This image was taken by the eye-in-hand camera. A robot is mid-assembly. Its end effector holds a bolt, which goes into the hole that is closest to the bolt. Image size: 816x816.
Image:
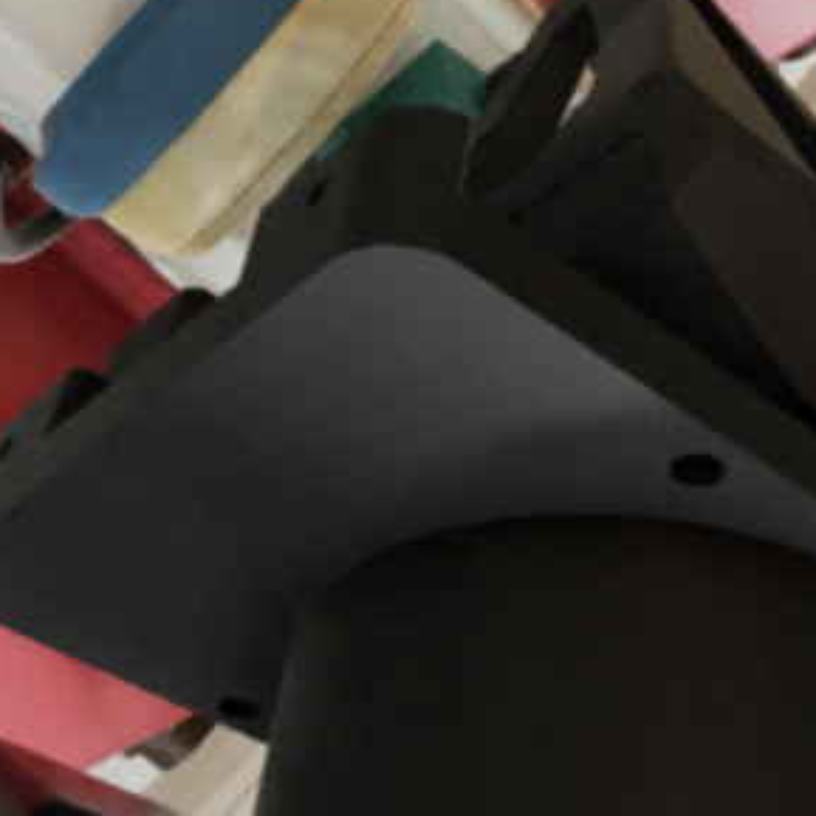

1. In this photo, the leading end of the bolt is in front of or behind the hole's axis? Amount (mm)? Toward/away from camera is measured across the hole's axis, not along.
in front, 1.7 mm
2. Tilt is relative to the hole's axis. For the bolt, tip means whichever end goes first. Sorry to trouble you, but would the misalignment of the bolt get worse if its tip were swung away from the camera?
Yes
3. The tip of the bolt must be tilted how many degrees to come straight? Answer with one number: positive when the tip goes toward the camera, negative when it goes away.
+17°
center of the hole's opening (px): [494, 109]
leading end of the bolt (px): [509, 97]
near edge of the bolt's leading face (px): [493, 110]
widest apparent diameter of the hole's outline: 69 px
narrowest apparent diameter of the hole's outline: 25 px
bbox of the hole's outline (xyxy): [469, 82, 518, 137]
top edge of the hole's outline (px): [472, 83]
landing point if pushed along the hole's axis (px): [492, 112]
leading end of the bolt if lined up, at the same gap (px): [511, 94]
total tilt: 17 deg
